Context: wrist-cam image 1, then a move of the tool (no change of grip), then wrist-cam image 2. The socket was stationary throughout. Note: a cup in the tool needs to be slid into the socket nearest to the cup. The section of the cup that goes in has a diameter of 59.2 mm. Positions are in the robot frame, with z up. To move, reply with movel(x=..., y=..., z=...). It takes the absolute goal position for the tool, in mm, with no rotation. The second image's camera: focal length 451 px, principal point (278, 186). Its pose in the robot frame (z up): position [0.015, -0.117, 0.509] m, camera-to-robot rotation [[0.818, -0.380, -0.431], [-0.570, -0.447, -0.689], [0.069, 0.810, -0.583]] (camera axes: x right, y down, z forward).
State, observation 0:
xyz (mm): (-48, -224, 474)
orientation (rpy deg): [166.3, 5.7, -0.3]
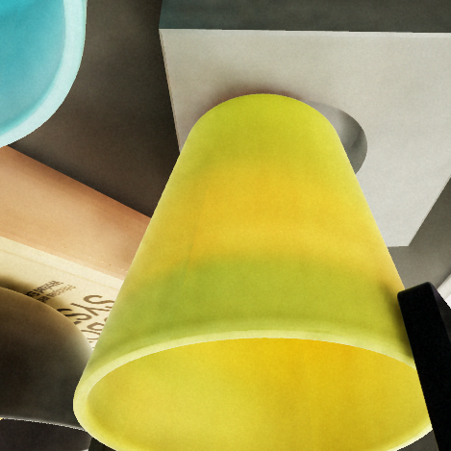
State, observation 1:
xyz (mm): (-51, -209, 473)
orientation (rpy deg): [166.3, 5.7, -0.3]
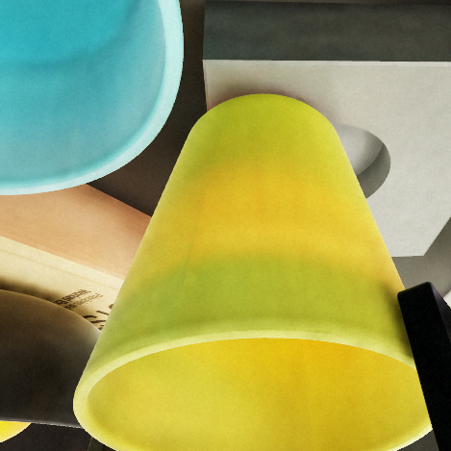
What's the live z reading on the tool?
473
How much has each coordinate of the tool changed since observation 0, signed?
(-3, 15, -1)
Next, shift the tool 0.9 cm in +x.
movel(x=-42, y=-209, z=473)
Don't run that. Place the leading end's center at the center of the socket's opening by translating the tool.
movel(x=-45, y=-236, z=467)
